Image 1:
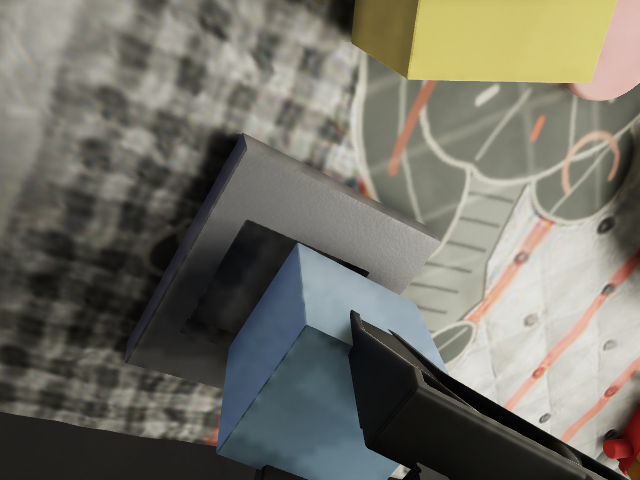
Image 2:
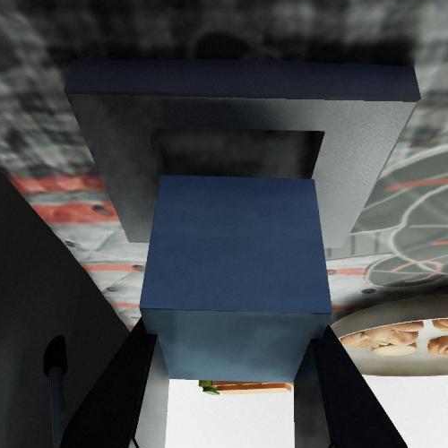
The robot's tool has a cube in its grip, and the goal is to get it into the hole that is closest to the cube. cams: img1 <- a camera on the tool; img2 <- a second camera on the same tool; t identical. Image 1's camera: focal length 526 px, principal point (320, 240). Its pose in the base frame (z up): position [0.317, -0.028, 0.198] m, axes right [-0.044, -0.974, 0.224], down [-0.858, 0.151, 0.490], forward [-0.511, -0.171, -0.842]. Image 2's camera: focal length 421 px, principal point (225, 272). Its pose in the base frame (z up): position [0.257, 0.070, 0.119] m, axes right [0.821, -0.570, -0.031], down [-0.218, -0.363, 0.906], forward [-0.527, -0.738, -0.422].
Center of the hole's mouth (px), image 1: (276, 301)
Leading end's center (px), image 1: (322, 325)
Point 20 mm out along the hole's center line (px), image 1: (283, 331)
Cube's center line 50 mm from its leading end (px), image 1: (334, 406)
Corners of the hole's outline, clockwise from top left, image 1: (246, 218), (370, 272), (300, 369), (179, 332)
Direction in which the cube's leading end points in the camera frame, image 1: [-0.08, -0.42, 0.91]
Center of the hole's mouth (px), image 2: (234, 184)
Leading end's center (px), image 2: (235, 227)
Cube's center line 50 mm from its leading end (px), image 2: (233, 329)
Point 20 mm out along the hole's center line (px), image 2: (233, 226)
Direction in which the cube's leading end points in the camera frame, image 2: [0.03, -0.82, 0.57]
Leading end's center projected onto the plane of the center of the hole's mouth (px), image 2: (235, 213)
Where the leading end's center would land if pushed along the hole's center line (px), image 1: (318, 315)

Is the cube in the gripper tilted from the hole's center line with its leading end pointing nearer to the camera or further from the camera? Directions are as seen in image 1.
Further

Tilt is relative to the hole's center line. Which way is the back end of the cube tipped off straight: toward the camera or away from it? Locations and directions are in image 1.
The back end is tipped toward the camera.

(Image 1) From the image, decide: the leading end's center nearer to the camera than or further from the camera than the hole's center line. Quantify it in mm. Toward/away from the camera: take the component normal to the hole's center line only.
Further, 14.5 mm

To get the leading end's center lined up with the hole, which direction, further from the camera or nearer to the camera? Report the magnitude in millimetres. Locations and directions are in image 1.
Nearer, 14.5 mm

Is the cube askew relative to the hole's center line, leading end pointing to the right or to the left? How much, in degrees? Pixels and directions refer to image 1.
Right, 7 degrees
